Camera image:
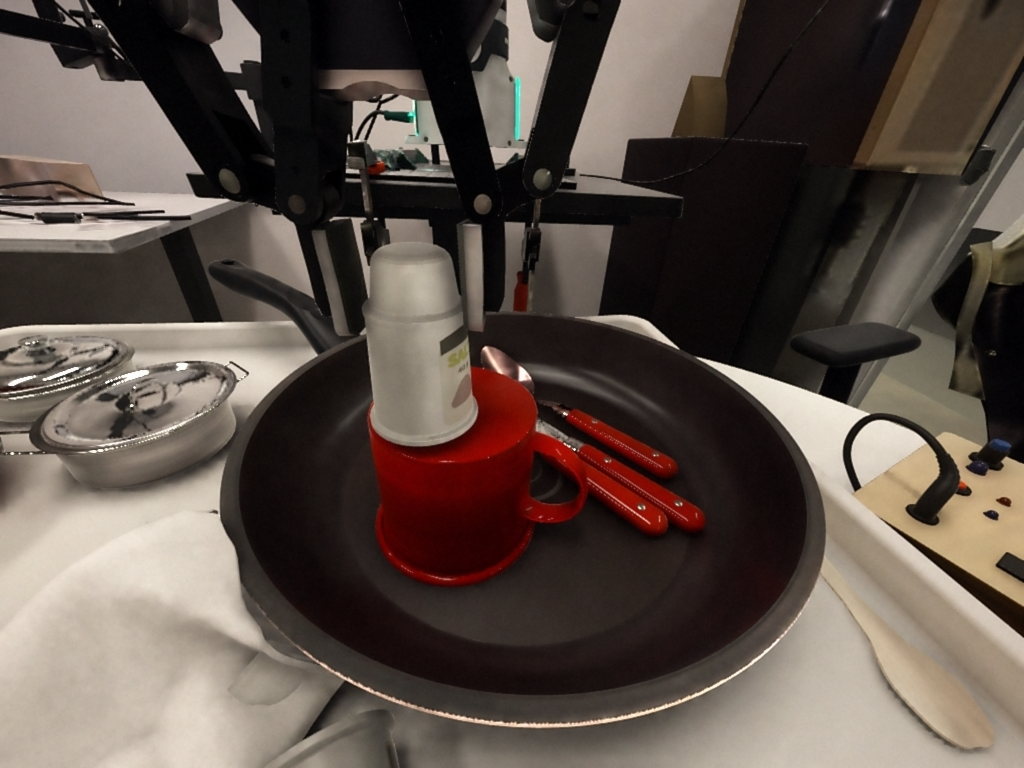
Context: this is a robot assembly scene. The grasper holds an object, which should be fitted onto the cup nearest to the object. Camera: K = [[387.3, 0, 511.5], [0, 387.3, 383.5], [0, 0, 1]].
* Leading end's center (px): [425, 412]
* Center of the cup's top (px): [454, 405]
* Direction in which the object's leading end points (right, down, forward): [-0.04, 0.85, 0.53]
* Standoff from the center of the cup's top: 5 mm
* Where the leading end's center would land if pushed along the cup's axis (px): [426, 422]
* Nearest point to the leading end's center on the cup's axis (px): [454, 395]
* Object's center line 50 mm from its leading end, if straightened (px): [416, 305]

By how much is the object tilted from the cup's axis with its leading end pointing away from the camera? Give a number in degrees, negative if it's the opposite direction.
1

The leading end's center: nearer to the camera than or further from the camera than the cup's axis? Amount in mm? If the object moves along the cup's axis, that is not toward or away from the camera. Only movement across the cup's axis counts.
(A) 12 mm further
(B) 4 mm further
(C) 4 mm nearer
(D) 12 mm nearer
D

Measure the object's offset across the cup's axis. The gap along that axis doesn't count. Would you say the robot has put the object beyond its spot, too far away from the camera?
No
